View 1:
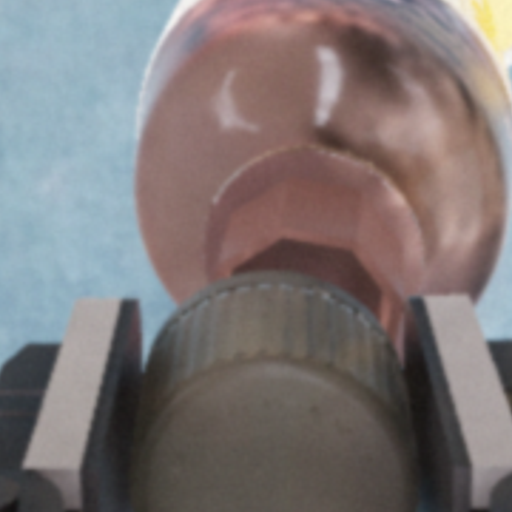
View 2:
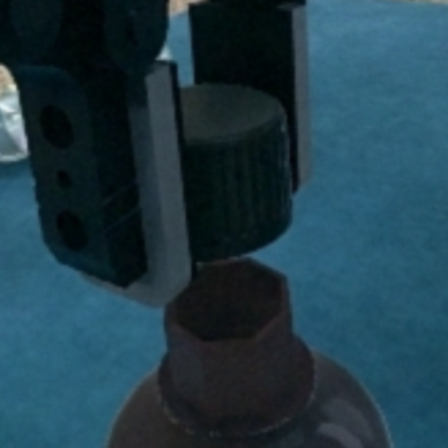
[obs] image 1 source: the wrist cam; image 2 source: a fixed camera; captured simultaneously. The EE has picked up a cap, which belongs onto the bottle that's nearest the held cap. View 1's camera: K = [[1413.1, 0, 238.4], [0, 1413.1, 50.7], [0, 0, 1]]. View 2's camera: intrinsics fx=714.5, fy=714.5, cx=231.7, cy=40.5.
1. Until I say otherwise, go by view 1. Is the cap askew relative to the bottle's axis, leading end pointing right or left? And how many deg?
Left, 4°
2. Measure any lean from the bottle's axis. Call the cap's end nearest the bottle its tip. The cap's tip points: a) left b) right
a
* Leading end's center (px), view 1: [274, 397]
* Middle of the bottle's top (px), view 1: [303, 318]
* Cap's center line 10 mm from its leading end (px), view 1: [274, 445]
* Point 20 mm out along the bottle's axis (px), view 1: [294, 403]
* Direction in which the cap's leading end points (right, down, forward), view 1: [0.02, -0.26, 0.96]
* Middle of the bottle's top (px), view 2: [226, 298]
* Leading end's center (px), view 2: [206, 214]
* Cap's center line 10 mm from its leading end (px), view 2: [201, 162]
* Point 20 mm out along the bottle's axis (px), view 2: [215, 207]
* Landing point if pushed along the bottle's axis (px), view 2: [217, 304]
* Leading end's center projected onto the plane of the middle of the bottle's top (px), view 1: [285, 314]
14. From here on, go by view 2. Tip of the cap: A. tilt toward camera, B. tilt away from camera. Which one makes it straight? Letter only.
B
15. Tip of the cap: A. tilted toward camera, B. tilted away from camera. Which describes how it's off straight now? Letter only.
A
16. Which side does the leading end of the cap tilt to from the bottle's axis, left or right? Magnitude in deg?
Left, 1°
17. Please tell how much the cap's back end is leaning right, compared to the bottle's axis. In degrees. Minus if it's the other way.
1
